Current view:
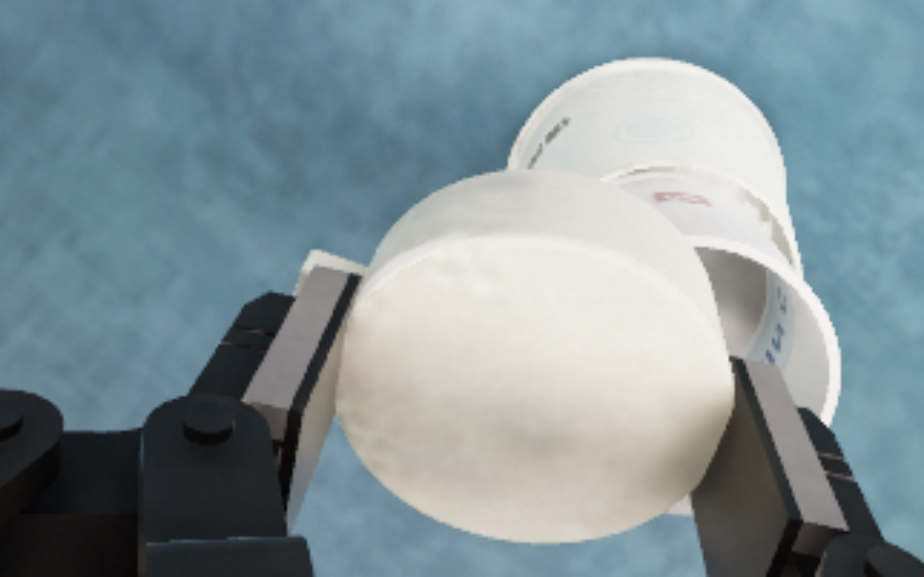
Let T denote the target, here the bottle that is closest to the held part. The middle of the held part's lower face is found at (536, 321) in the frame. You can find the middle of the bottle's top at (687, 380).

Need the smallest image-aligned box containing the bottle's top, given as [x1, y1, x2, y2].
[536, 236, 840, 515]
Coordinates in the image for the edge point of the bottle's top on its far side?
(712, 514)
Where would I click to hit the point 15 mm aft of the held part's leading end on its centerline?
(530, 387)
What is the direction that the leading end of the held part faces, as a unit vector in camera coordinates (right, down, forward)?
[0.10, -0.50, 0.86]
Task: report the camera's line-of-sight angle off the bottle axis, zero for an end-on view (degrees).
26 degrees
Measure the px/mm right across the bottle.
6.3
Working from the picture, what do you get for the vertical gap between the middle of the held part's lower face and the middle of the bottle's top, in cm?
0.8 cm
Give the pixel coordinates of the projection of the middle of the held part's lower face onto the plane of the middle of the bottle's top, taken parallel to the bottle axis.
(535, 303)
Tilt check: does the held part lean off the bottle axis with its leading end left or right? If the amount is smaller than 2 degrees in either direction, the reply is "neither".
right
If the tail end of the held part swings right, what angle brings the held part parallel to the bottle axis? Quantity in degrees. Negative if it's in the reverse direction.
6
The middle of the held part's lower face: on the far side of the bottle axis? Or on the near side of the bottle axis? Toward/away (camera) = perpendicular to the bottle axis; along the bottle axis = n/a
near side
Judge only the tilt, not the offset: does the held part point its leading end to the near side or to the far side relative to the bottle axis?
near side
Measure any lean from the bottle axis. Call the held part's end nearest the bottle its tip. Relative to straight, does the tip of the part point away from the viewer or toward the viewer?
toward
